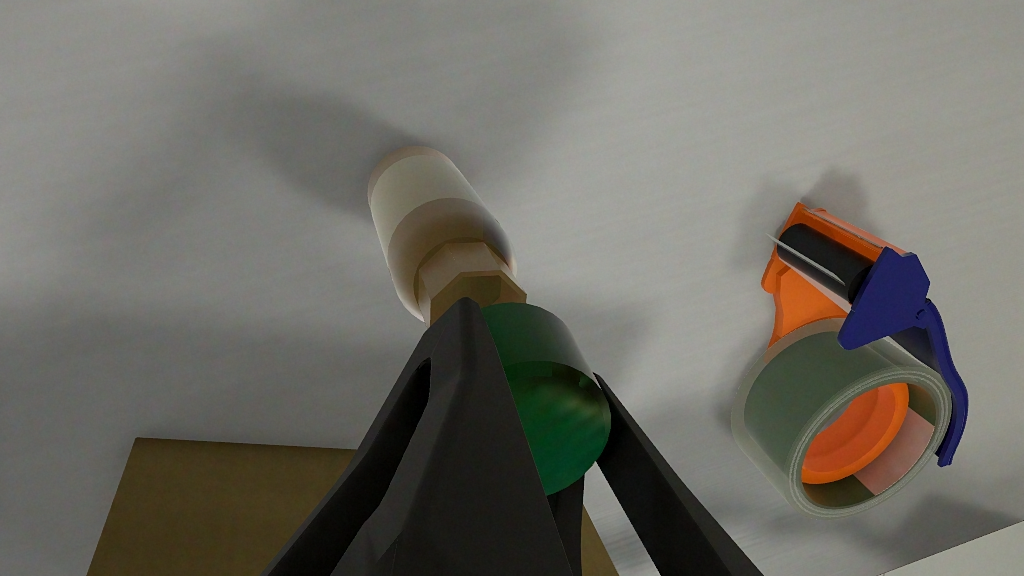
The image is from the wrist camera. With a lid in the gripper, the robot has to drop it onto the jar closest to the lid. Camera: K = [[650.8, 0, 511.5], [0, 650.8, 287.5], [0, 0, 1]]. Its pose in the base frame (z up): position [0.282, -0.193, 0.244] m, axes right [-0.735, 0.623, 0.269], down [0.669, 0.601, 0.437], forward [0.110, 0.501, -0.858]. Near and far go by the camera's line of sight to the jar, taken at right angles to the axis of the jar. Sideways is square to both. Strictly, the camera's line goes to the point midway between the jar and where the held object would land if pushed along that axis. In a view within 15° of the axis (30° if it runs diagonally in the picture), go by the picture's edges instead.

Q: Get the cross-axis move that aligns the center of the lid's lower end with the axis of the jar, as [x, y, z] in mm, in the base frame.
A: [2.2, 4.0, 0.0]
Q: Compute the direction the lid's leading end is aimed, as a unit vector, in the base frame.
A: [-0.07, 0.05, -1.00]
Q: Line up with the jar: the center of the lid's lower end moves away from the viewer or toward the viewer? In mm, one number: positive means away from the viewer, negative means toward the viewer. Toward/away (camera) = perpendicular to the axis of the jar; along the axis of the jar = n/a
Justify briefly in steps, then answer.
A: Leading end at (507, 368), jar at (478, 316)
Gap along the axis ≈ 31.2 mm
Pushed straight on, it lands at (474, 301)
Its miss has a component of 15.1 px toward the viewer
Scale that way ≈ 3.39 px/mm
Offset = 15.1 / 3.39 = 4.5 mm
Answer: 4.5
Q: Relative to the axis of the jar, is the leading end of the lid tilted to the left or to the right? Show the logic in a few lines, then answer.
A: Leading end at (507, 368)
20 mm back along its center line: (526, 429)
If it were straight, that would be at (535, 427)
The difference has a component of 8.9 px to the left
At about 5.46 px/mm, that's 8.9 / 5.46 = 1.6 mm
Its tail end leans asin(1.6 / 20) = 5° that way, so its leading end points to the right
Answer: Right
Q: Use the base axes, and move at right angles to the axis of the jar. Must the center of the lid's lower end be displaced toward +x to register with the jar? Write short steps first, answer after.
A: Move to the right ≈ -0.7 mm, along [-0.94, 0.33, 0.00]
Move away from the viewer ≈ 4.5 mm, along [0.33, 0.94, 0.00]
x: -0.7 × -0.94 + 4.5 × 0.33 = 2.1 mm
Answer: Yes
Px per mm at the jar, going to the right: 3.9
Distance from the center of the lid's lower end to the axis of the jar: 4.5 mm
